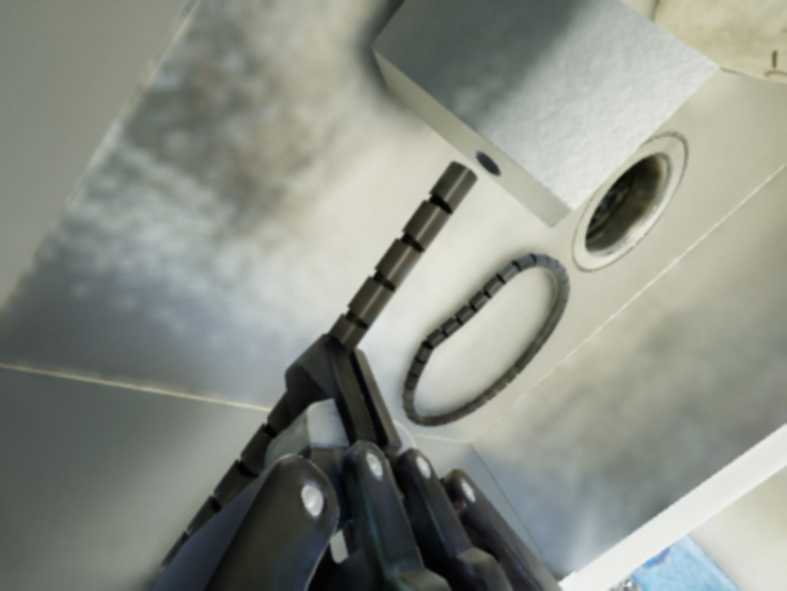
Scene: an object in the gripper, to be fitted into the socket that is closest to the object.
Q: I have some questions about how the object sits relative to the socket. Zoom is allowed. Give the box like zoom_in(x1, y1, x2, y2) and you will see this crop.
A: zoom_in(380, 90, 550, 260)
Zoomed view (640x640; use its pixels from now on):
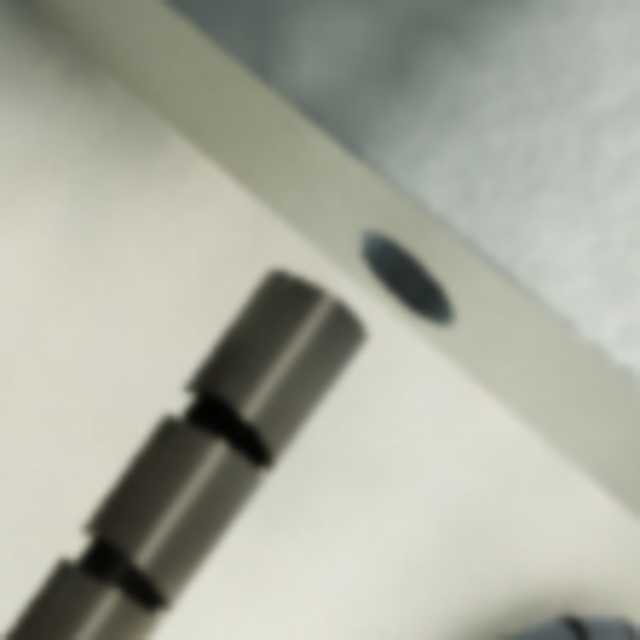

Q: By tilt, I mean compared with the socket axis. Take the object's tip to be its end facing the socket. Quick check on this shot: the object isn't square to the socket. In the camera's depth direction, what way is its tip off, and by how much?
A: Away from the camera, 9°

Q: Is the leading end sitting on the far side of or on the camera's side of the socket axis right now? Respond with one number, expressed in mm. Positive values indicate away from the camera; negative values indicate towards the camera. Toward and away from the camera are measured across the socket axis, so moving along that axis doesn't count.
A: -4.9

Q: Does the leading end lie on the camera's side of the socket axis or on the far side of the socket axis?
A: Camera's side

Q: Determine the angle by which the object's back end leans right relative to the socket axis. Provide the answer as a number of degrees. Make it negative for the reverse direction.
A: 6

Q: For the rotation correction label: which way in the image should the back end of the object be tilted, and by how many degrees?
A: Left, 6°
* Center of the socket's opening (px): (405, 279)
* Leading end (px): (323, 298)
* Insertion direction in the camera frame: [0.67, -0.72, -0.18]
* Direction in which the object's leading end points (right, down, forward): [0.59, -0.81, -0.03]
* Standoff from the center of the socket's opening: 7.3 mm
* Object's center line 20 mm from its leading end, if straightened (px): (167, 471)
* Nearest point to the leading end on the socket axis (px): (347, 342)
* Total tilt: 11°
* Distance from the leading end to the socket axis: 6.5 mm
